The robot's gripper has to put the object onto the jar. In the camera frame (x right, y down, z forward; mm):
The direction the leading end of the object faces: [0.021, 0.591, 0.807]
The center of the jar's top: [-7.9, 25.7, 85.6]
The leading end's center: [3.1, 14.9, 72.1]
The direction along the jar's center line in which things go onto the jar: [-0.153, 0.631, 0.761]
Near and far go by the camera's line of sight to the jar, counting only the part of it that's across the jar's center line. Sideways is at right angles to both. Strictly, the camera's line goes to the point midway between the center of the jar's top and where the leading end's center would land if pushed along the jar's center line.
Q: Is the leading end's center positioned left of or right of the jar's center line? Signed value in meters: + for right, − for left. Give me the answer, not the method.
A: +0.008

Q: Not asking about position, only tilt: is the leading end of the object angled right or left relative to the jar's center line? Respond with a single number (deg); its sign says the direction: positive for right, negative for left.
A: +9

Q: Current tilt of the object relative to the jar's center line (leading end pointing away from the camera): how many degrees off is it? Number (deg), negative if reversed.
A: +6
